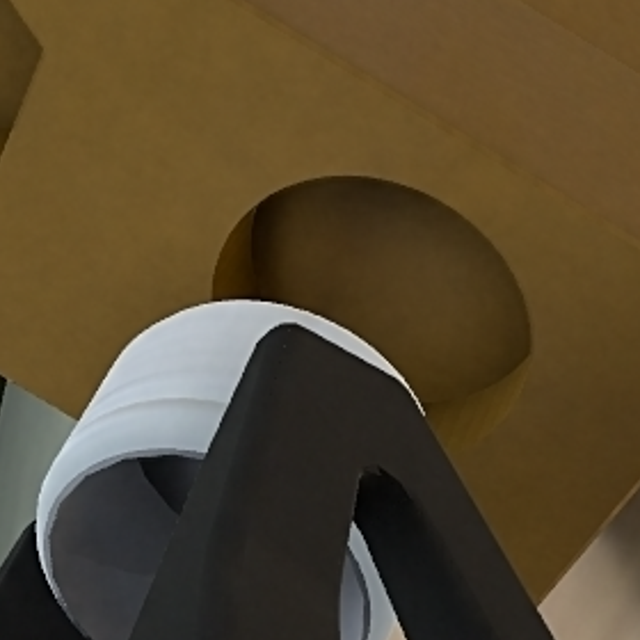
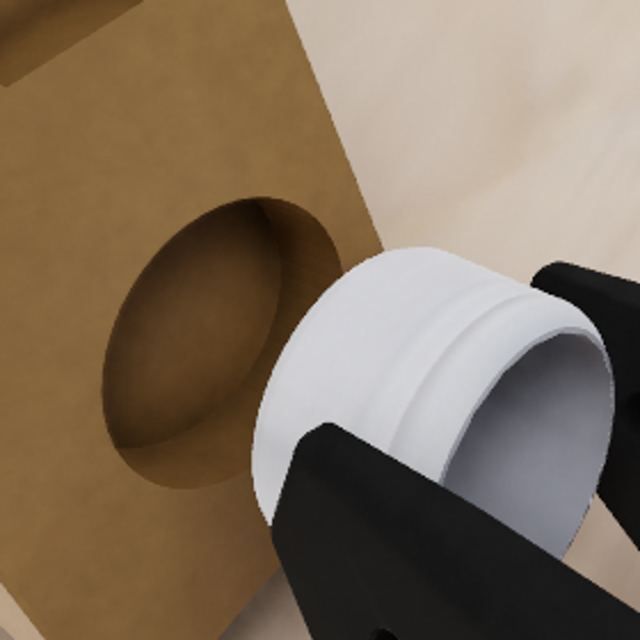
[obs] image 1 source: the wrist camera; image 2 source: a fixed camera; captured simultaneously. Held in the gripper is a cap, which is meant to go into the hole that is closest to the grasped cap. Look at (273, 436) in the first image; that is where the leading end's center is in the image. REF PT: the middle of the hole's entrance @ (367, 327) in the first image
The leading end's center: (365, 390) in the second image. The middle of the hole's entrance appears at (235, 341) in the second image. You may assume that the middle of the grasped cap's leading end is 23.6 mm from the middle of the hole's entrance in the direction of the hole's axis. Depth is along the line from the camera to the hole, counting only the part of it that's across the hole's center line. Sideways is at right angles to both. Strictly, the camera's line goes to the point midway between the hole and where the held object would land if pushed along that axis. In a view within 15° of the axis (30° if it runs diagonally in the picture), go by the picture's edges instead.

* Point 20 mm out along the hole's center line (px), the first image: (310, 431)
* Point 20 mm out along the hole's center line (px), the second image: (350, 397)
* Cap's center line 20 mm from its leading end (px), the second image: (515, 470)
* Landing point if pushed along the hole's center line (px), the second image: (227, 324)
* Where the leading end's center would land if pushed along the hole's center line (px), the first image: (344, 314)

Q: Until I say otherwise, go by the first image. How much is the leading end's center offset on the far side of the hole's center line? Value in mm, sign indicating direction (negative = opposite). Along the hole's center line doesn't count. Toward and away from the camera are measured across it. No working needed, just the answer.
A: -0.1

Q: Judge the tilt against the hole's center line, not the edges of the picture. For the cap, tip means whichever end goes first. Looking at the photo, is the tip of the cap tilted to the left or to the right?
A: To the left.

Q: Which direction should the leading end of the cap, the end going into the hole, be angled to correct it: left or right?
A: right
